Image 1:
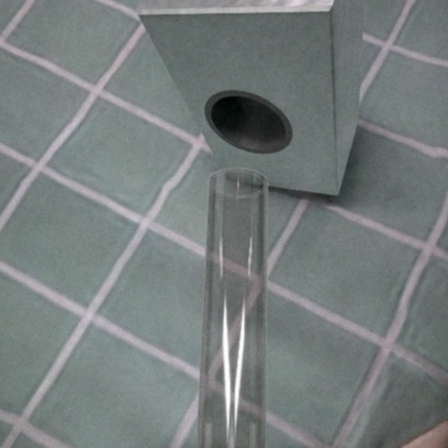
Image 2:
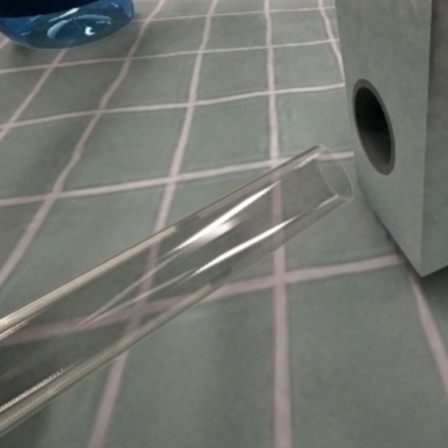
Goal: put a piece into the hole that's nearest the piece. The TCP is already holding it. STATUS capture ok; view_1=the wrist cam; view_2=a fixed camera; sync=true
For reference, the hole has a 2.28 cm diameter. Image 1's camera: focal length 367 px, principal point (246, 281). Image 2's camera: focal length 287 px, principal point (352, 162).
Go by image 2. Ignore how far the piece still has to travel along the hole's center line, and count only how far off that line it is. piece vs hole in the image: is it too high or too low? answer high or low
low
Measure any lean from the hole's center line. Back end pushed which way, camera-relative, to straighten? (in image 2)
Away from the camera.
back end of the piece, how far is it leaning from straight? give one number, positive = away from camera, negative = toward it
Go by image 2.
-10°
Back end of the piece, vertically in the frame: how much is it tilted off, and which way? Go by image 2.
12°, down
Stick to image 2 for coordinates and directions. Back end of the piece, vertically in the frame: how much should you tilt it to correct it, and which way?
12°, up
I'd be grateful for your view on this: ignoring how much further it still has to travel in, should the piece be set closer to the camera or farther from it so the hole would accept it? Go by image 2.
closer
